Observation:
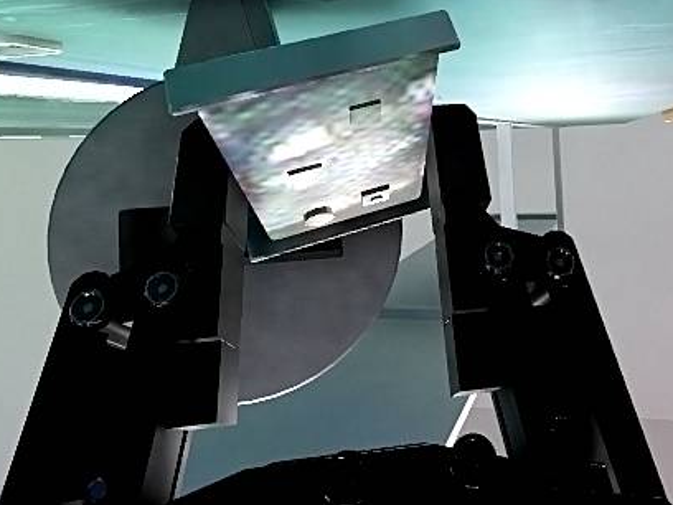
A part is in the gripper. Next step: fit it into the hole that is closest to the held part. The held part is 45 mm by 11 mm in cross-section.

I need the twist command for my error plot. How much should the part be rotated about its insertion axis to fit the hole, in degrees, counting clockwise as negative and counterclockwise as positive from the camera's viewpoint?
-13°
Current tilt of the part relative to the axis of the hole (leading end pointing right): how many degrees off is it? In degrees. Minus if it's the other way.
+5
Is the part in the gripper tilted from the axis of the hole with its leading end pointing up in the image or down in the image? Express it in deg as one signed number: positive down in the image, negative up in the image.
+26
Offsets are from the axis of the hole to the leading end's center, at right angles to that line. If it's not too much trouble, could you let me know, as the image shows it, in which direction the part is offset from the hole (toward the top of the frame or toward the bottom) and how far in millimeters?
Toward the top of the frame, 5 mm
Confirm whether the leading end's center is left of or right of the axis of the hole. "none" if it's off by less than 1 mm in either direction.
Right
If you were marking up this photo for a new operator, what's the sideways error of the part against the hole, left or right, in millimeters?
Right, 25 mm
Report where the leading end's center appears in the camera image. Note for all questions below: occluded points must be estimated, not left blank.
(346, 211)
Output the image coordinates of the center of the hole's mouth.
(234, 234)
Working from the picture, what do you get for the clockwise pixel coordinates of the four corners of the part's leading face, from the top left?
(242, 217), (430, 164), (445, 205), (251, 263)
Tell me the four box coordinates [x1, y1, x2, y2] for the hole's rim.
[118, 195, 343, 275]
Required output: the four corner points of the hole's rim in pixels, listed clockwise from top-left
(118, 209), (341, 195), (343, 257), (119, 275)
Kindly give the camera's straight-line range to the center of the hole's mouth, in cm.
14.7 cm
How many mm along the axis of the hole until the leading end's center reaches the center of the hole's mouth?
Can't tell exactly from nearly end-on: probably 0 to 16 mm. A side view would help.
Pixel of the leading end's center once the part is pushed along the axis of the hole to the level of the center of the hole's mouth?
(345, 209)
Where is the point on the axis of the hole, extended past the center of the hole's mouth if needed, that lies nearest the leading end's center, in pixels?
(231, 236)
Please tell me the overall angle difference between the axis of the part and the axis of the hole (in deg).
27
